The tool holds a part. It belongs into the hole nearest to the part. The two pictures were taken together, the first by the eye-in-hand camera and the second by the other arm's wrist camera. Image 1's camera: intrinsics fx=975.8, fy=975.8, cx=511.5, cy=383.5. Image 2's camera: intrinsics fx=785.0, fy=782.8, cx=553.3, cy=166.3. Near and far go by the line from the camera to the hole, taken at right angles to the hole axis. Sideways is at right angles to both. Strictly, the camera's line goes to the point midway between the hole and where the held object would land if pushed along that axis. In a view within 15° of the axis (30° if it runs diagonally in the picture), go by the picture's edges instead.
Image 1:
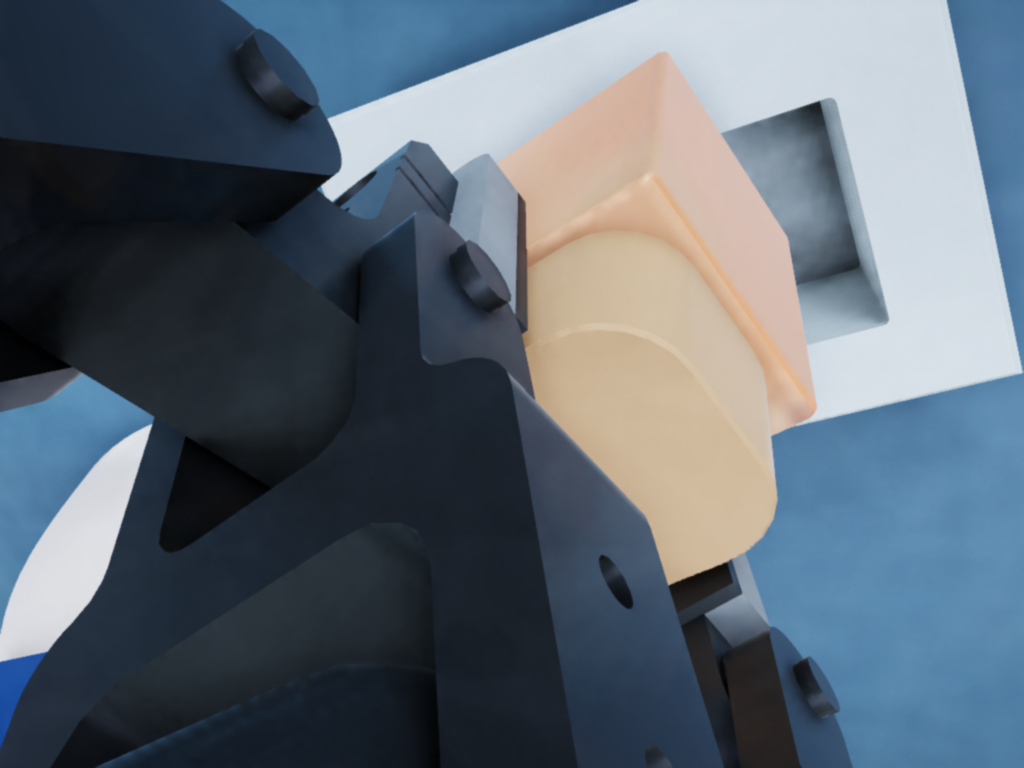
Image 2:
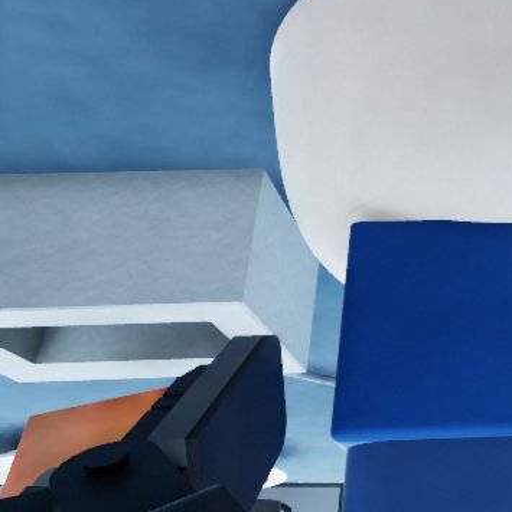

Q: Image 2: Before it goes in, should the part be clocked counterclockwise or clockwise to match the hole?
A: clockwise

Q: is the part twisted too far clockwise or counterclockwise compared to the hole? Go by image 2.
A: counterclockwise

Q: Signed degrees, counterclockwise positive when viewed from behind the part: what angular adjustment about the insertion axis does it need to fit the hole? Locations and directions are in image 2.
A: -15

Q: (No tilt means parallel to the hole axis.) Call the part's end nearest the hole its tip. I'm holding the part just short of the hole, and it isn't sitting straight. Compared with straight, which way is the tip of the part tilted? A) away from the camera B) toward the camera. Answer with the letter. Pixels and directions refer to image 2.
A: A

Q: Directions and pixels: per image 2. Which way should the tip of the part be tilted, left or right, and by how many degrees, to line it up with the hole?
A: Left, 3 degrees

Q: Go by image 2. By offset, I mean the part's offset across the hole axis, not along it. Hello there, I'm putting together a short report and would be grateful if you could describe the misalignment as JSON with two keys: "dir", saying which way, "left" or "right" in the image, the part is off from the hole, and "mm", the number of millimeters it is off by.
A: {"dir": "right", "mm": 14.9}

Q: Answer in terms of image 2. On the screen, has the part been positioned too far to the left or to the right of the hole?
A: It has been positioned too far to the right.

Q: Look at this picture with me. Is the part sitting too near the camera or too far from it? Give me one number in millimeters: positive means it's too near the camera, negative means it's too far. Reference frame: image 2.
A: -4.4 mm
